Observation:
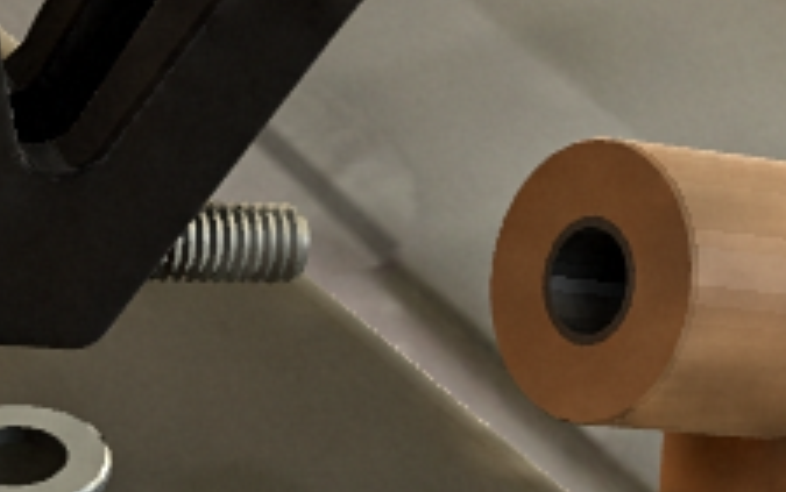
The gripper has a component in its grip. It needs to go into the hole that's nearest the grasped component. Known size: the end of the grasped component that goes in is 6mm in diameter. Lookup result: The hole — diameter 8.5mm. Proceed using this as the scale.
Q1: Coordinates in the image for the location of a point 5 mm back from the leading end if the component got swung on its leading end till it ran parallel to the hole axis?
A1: (245,238)

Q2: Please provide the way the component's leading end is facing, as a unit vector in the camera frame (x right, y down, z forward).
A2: [0.91, 0.01, 0.42]

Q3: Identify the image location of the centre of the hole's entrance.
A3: (588,280)

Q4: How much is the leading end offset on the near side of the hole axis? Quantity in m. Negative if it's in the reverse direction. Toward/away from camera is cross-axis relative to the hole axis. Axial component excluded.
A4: 0.0034

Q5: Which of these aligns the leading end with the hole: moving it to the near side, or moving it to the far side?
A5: far side

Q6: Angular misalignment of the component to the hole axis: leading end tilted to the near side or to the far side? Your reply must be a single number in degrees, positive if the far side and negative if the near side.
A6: -21

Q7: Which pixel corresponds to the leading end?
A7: (297,243)

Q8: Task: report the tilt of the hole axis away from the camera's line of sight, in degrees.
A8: 45

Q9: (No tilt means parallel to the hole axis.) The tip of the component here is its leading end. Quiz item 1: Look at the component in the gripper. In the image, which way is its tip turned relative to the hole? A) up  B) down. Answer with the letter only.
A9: A

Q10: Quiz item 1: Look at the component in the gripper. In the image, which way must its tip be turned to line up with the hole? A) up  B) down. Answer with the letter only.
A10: B

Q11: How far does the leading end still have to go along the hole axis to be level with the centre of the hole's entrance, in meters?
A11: 0.0336 m

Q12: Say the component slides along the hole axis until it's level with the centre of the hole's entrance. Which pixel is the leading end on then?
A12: (619,277)

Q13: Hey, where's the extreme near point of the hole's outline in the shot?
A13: (627,284)
